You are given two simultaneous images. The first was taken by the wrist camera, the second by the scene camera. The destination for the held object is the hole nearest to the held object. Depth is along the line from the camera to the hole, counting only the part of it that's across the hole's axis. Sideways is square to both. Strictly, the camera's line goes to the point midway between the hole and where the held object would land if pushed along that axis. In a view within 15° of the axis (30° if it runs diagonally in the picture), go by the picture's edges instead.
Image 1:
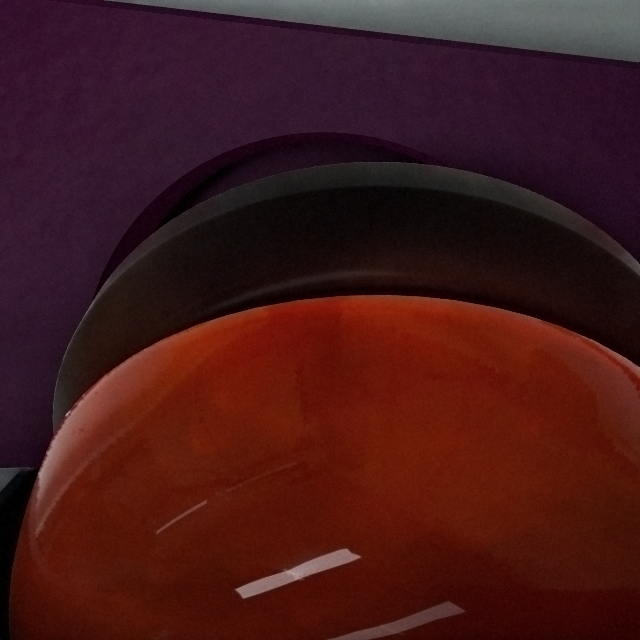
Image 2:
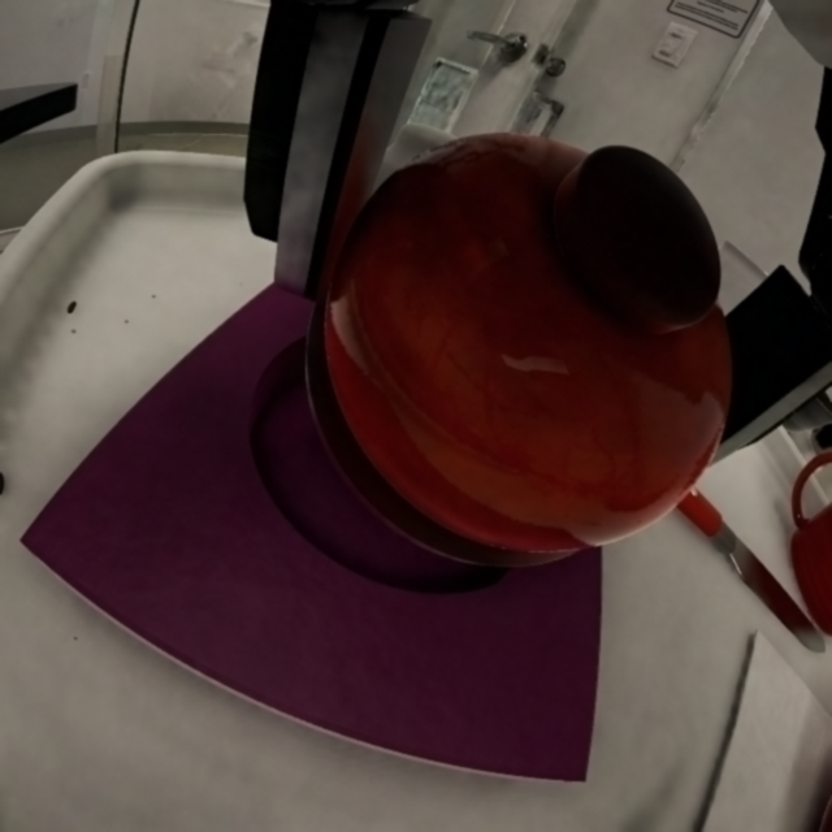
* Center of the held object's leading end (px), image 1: [371, 444]
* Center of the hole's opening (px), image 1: [321, 384]
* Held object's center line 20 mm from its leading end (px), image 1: [371, 595]
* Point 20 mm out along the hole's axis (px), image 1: [311, 428]
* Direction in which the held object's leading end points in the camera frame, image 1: [0.06, -0.58, 0.81]
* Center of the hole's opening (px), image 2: [420, 430]
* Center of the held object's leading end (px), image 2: [498, 371]
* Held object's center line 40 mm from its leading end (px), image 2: [638, 245]
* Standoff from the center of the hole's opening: 23 mm
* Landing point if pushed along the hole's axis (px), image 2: [449, 443]
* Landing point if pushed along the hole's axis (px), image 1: [370, 390]
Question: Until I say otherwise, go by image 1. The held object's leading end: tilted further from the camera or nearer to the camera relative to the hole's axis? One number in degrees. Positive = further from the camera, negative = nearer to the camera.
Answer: -25
